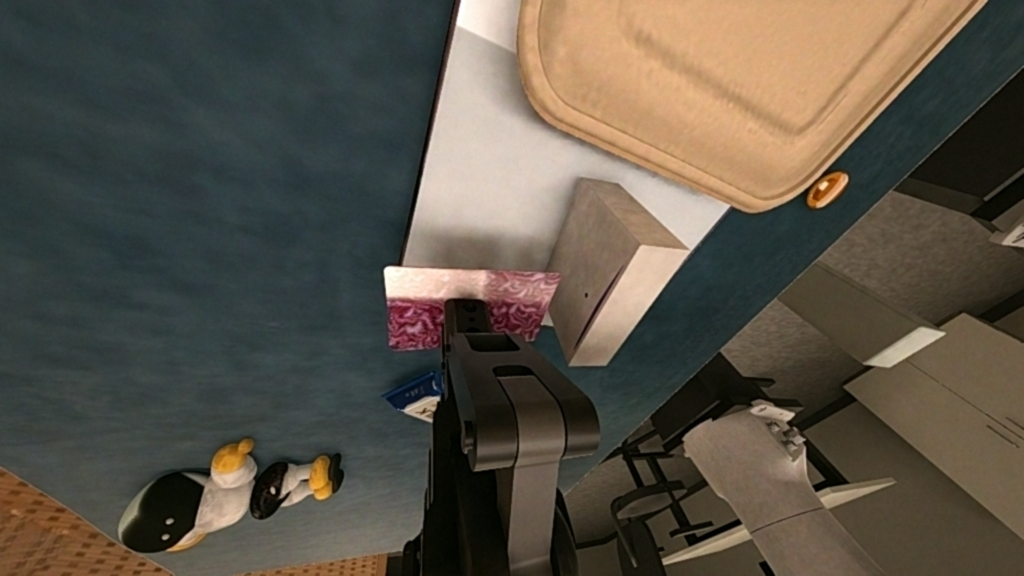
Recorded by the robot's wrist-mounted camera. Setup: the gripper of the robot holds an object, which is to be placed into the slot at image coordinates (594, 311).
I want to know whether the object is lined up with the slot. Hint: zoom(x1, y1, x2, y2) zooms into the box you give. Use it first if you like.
zoom(320, 120, 690, 490)
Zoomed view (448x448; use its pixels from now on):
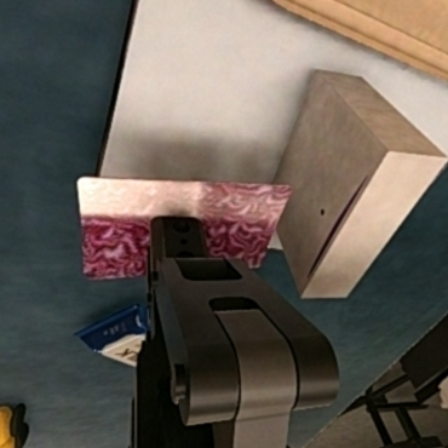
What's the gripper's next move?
Tilt the object's rear end 2° toward the top of the picture, pivoting on its leading end. Shift the object 19 mm toward the viewer. Then slide it straight in.
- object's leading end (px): (275,229)
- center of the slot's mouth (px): (332,231)
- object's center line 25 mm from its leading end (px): (225,230)
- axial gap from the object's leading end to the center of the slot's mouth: 20 mm
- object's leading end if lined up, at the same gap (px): (293,230)
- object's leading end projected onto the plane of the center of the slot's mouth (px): (311,231)
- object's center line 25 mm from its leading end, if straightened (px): (225,228)
